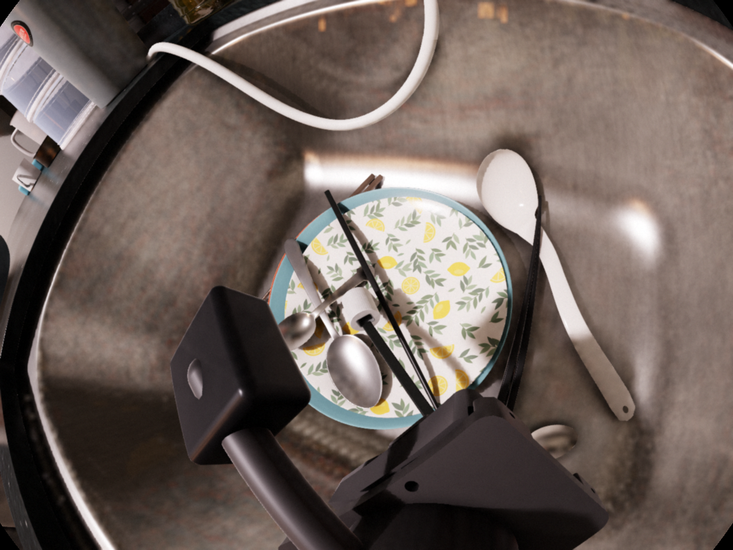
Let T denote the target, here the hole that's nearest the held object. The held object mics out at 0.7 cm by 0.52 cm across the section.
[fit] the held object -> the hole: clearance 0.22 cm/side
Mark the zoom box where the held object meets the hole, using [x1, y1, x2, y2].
[310, 280, 410, 380]
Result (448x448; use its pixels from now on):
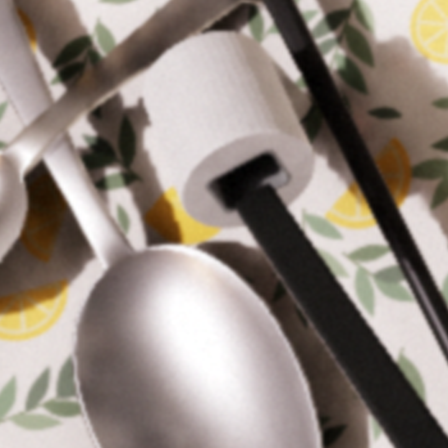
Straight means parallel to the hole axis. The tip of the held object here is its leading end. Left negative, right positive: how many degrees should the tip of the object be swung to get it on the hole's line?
9°
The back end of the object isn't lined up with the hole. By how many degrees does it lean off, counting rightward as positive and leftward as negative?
+9°
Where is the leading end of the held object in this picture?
(254, 199)
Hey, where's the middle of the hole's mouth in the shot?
(249, 182)
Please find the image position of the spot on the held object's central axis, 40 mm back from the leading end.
(377, 380)
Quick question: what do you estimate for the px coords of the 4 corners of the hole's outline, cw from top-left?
(207, 183), (269, 150), (290, 180), (229, 212)
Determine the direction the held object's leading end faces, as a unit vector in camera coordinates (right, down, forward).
[-0.45, -0.55, 0.70]
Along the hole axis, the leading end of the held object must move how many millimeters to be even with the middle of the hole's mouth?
3.1 mm
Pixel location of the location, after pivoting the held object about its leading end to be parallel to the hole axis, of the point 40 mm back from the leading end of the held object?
(340, 401)
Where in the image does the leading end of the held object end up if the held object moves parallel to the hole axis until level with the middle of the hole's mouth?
(248, 185)
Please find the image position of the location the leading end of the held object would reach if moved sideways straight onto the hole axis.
(255, 196)
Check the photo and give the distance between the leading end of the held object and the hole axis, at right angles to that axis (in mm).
0.8 mm
